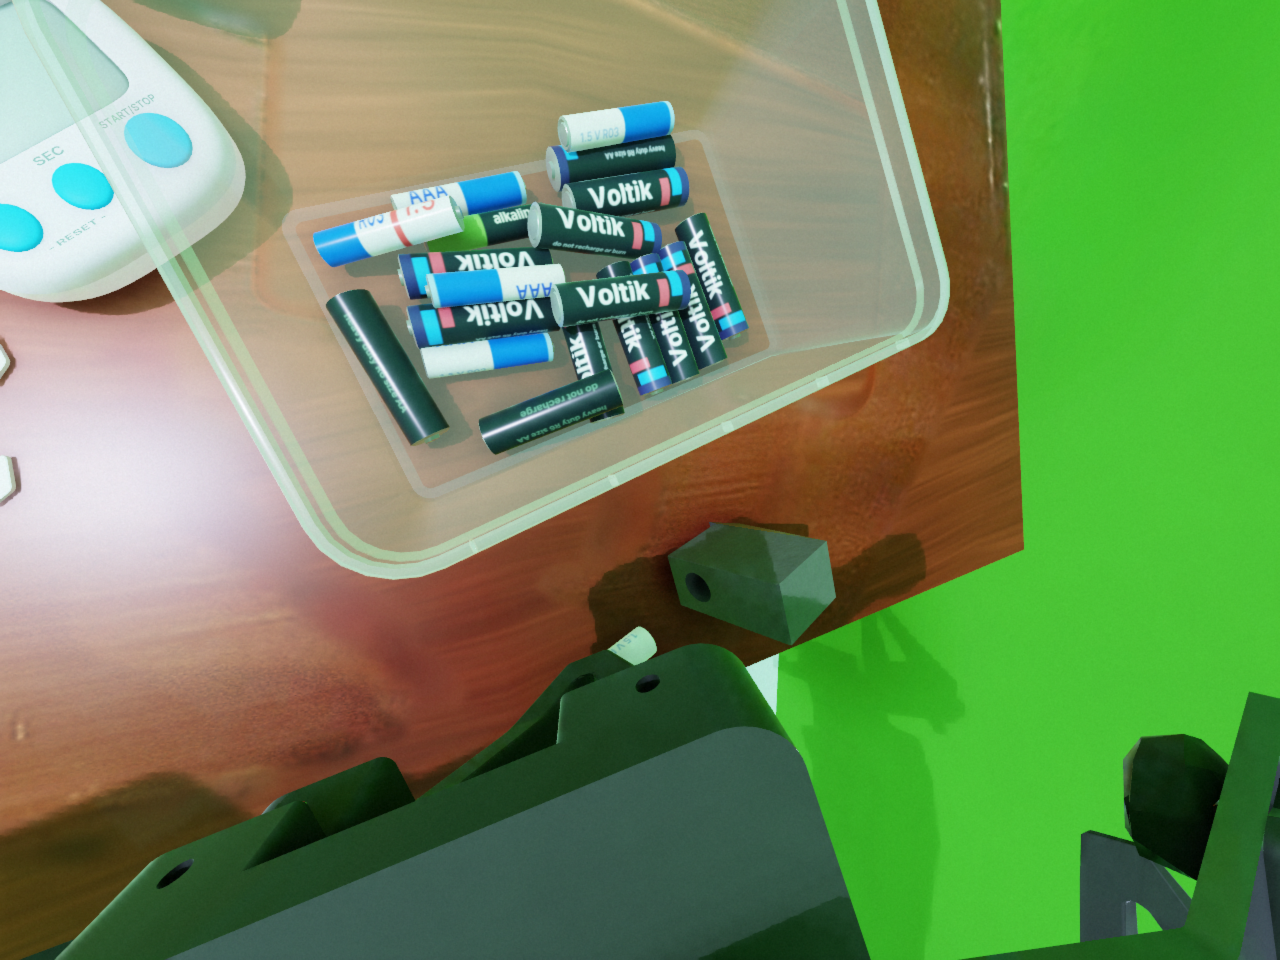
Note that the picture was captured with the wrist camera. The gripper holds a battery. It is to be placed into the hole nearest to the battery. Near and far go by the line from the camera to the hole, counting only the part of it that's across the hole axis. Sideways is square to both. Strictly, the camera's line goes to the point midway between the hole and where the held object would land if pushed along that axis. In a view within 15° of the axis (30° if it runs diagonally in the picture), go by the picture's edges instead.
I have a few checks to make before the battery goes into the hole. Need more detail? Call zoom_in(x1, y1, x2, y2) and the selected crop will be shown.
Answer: zoom_in(590, 520, 750, 680)
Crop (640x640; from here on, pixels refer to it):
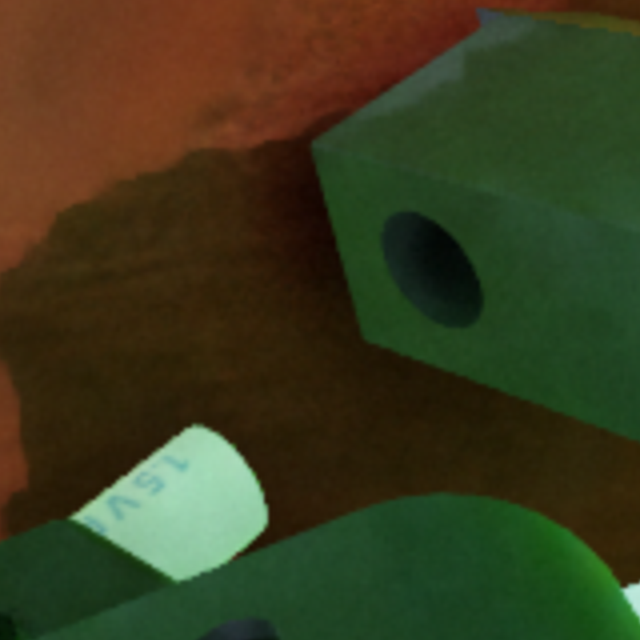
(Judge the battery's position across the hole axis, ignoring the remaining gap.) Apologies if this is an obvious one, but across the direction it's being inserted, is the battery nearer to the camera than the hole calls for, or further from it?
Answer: nearer
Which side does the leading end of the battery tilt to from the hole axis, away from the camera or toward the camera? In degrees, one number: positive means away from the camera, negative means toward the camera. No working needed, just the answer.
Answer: 0
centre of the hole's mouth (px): [430, 270]
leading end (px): [228, 476]
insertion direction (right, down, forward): [0.73, -0.37, 0.58]
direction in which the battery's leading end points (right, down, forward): [0.73, -0.37, 0.58]
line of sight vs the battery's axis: 64°
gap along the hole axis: 31.4 mm
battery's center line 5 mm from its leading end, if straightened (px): [184, 511]
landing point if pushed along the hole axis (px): [467, 286]
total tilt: 0°
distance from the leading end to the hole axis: 4.6 mm
